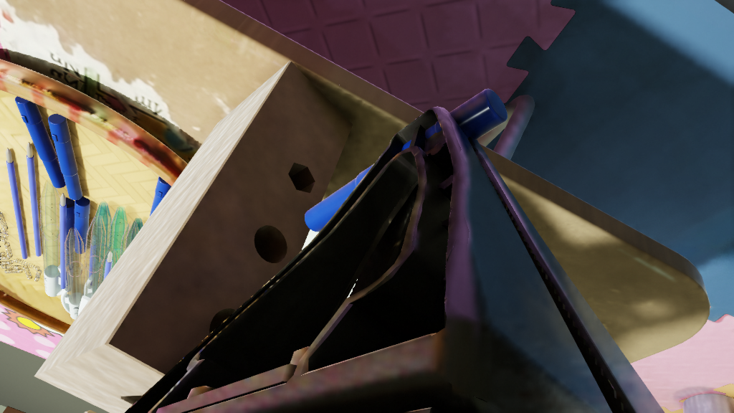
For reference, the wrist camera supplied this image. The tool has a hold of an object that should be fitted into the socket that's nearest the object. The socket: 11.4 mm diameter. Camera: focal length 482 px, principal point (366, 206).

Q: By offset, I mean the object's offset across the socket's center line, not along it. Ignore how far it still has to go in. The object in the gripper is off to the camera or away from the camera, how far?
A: To the camera, 1.6 mm.
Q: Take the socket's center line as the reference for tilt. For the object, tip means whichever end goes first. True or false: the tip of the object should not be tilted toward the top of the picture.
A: False
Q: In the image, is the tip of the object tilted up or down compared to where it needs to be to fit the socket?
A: down
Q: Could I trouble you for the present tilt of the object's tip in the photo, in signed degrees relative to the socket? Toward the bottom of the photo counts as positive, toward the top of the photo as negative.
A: +4.0°
